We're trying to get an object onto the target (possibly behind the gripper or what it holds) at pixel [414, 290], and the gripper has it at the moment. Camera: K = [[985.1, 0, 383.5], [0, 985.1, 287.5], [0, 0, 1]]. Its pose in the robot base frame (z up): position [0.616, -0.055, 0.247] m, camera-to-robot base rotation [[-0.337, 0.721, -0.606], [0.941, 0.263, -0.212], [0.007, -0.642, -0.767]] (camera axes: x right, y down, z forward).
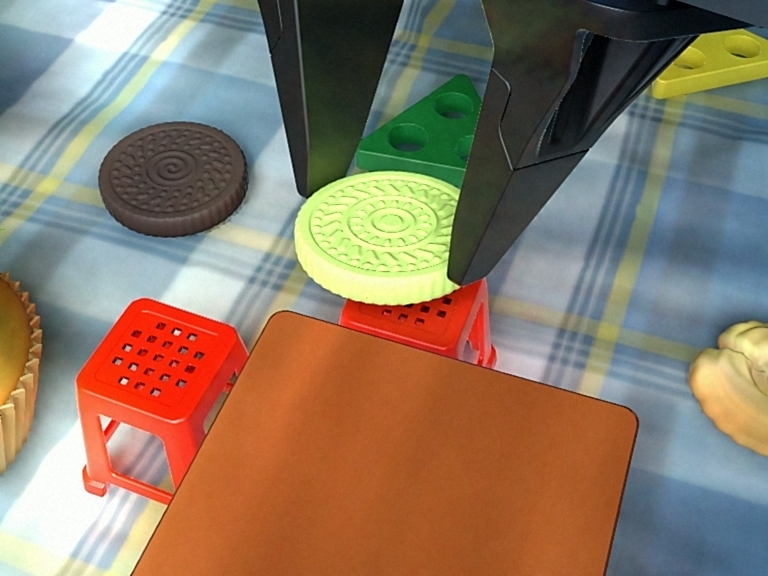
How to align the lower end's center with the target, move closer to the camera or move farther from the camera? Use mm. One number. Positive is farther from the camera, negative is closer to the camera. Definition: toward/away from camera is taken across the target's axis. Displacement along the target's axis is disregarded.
-6.7
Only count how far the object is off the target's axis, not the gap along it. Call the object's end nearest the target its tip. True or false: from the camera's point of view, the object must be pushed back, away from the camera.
False
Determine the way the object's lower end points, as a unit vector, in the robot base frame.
[0.20, 0.06, -0.98]
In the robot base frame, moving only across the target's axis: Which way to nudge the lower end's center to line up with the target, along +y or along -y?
+y
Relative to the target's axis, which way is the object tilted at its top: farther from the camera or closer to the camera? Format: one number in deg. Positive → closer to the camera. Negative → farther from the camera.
-11.8
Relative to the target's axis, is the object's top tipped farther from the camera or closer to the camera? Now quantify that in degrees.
farther, 11.8°
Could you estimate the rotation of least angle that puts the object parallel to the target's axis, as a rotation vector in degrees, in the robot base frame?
[-3, 11, 0]
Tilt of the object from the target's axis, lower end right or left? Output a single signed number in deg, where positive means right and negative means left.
-0.3
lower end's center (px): [390, 246]
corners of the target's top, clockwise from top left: [378, 233], [489, 262], [454, 354], [335, 319]
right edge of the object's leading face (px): [486, 250]
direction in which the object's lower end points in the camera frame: [-0.02, 0.78, 0.62]
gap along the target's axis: 7.5 mm
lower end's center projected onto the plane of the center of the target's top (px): [390, 267]
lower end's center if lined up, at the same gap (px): [415, 269]
